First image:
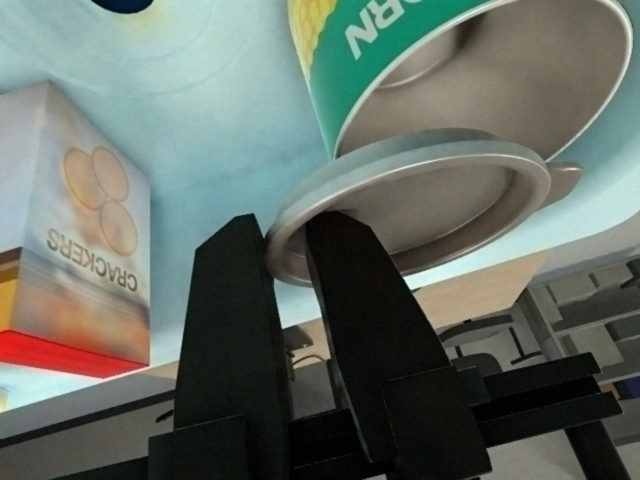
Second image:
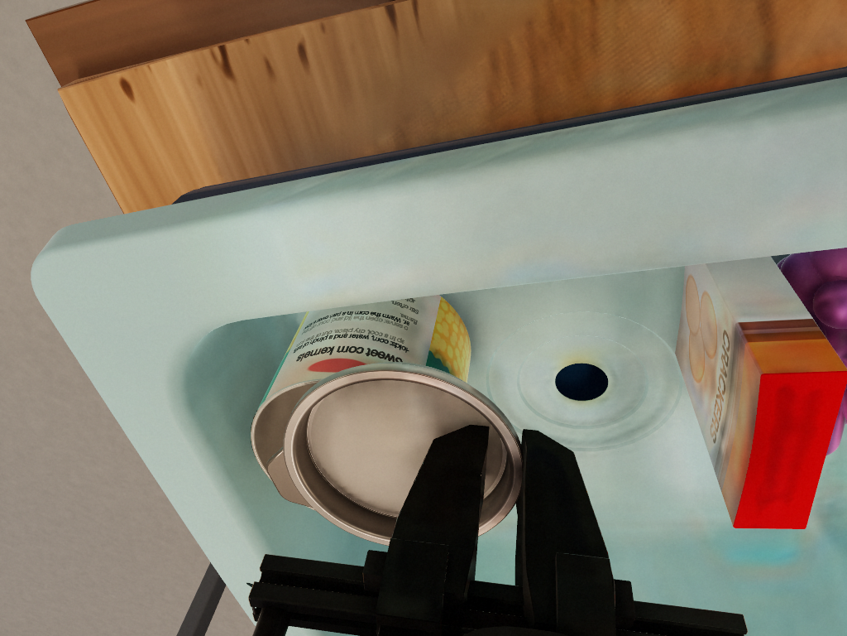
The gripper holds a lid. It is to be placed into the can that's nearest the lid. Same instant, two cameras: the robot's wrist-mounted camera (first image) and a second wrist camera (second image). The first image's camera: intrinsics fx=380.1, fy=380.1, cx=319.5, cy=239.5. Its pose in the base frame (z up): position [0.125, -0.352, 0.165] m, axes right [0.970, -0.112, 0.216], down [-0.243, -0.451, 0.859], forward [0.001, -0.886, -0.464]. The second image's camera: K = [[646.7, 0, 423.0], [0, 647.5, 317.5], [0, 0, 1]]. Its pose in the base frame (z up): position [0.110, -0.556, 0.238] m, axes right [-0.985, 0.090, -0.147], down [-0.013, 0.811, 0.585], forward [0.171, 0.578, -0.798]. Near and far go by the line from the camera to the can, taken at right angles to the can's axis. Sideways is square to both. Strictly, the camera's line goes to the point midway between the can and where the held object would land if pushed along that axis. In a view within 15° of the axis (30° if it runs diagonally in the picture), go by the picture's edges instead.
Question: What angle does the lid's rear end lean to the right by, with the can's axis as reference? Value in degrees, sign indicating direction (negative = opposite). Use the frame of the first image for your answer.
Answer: -3
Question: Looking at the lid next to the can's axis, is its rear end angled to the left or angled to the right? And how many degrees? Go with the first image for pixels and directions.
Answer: 3° left
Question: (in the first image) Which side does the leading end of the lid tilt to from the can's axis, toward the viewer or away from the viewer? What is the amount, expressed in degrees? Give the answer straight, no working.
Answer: 4° toward
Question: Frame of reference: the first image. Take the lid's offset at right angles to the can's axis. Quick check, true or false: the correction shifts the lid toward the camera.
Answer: True
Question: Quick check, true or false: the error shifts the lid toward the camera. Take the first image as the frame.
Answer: False
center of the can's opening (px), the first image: [471, 137]
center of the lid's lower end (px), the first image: [391, 207]
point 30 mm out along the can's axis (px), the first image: [540, 264]
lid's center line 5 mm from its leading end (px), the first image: [397, 226]
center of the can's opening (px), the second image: [351, 458]
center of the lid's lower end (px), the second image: [406, 444]
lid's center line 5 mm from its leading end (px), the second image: [403, 457]
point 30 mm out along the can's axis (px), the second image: [323, 549]
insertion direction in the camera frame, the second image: [0.15, -0.58, 0.80]
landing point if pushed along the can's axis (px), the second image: [409, 431]
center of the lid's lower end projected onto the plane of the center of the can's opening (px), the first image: [385, 191]
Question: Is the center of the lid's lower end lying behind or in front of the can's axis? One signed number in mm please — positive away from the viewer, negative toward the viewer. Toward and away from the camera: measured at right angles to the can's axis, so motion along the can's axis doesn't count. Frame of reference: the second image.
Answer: -17.1
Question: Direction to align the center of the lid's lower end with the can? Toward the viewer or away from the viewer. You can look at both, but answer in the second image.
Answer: away
